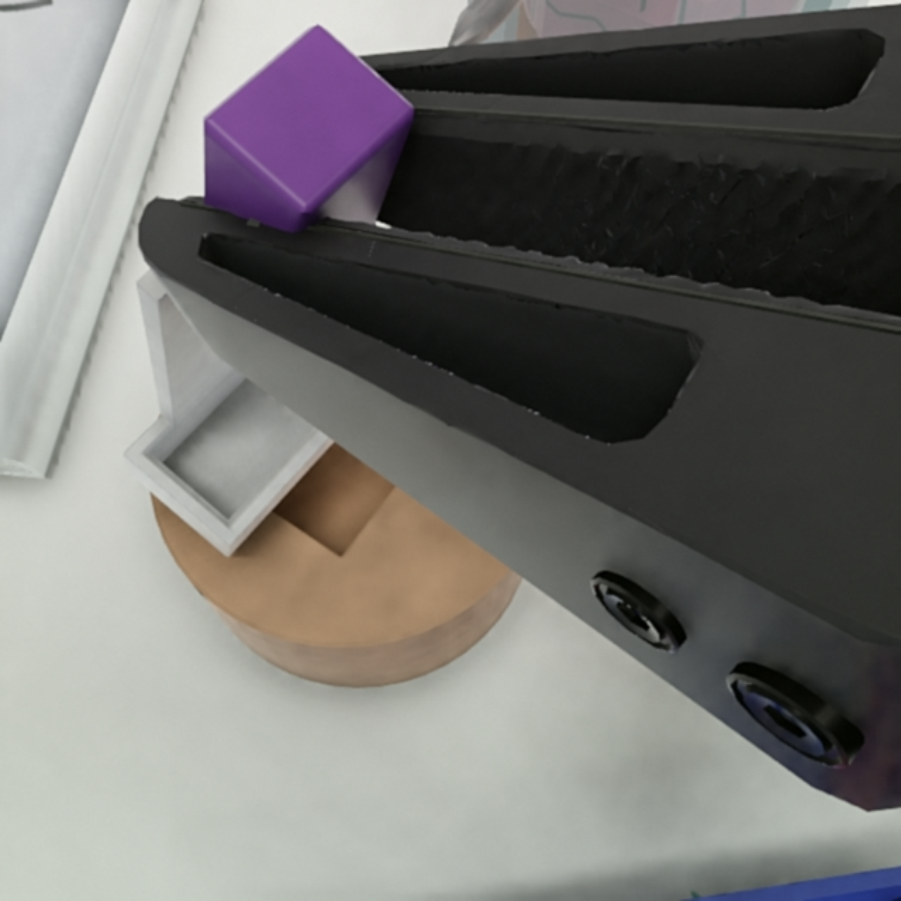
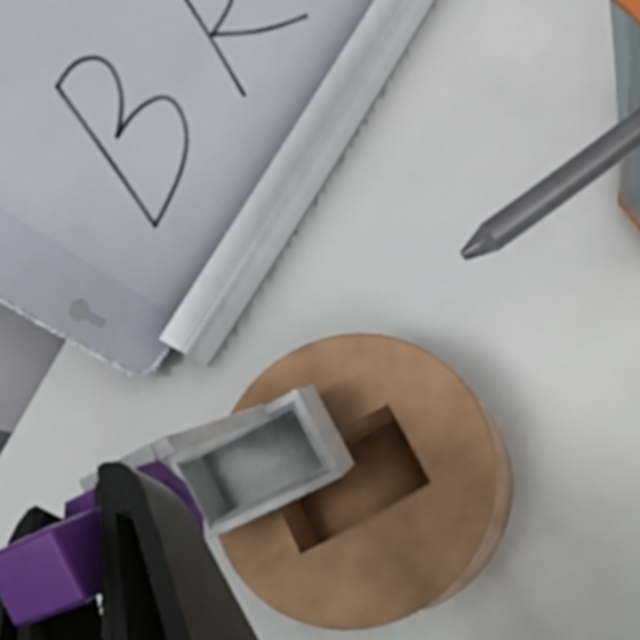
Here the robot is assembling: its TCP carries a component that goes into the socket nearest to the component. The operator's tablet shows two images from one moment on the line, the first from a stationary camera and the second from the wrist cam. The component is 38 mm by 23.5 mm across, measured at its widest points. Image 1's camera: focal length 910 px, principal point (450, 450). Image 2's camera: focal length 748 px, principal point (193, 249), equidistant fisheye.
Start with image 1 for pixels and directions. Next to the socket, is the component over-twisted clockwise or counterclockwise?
clockwise
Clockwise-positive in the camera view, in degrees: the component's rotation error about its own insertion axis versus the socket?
3°
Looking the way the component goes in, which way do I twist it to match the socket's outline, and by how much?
Counterclockwise, 3°
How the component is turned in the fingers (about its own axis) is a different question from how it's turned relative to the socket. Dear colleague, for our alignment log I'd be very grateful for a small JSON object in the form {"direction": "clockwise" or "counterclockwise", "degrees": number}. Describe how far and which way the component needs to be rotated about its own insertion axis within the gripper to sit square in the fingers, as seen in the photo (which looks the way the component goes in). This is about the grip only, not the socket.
{"direction": "counterclockwise", "degrees": 5}
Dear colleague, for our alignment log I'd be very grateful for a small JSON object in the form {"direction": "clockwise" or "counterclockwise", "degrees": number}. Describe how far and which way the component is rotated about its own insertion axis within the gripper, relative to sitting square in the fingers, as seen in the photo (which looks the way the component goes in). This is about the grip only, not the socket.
{"direction": "clockwise", "degrees": 5}
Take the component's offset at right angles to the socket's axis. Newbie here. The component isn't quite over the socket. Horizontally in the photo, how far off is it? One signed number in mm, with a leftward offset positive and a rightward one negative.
+17.6 mm
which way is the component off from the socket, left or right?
left
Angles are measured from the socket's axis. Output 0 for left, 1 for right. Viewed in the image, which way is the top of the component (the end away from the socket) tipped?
1
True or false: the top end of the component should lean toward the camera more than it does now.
False
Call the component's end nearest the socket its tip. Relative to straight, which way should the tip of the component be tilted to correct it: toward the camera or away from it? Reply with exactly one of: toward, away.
toward
